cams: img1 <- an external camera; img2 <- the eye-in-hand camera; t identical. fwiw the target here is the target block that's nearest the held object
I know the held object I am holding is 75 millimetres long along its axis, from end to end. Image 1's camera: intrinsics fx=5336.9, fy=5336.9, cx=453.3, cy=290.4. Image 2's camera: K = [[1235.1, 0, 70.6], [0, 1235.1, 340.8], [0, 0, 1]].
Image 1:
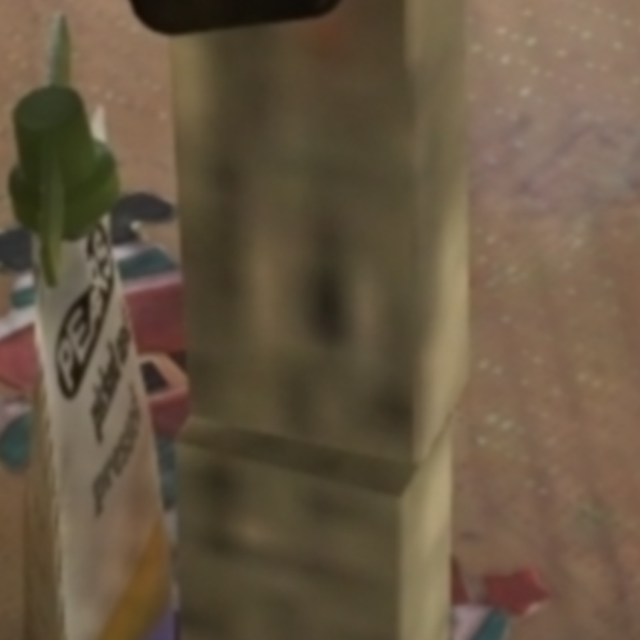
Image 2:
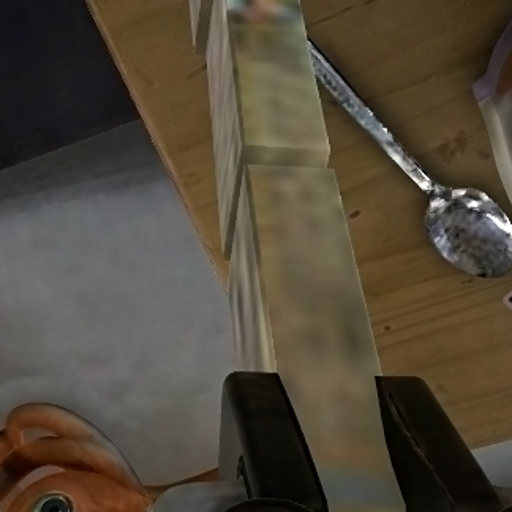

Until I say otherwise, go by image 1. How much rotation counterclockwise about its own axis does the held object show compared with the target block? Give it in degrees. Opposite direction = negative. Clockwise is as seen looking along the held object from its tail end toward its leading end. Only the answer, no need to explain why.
1

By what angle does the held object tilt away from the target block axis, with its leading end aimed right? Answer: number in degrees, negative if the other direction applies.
1

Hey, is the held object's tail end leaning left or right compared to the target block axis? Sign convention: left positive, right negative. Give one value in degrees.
1

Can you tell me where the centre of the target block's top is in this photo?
[313, 423]

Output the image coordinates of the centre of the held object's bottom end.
[330, 398]

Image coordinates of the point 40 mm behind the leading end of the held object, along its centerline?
[314, 76]

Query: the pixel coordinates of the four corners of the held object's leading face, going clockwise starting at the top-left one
[241, 330], [471, 378], [421, 468], [187, 419]

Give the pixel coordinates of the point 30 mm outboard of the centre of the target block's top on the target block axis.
[309, 187]

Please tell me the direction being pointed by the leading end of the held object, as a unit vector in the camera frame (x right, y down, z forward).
[0.02, 0.79, 0.61]

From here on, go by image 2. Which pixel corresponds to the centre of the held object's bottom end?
[278, 226]

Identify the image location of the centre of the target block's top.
[274, 208]

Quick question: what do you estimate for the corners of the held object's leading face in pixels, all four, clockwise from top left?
[243, 162], [334, 166], [310, 286], [226, 282]

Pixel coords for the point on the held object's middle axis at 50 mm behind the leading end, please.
[311, 429]

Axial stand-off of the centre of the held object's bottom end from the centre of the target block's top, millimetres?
3.2 mm

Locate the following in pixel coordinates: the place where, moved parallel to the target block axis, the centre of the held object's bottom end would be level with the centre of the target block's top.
[277, 215]

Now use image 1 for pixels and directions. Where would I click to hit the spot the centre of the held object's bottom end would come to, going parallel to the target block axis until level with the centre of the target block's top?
[330, 423]
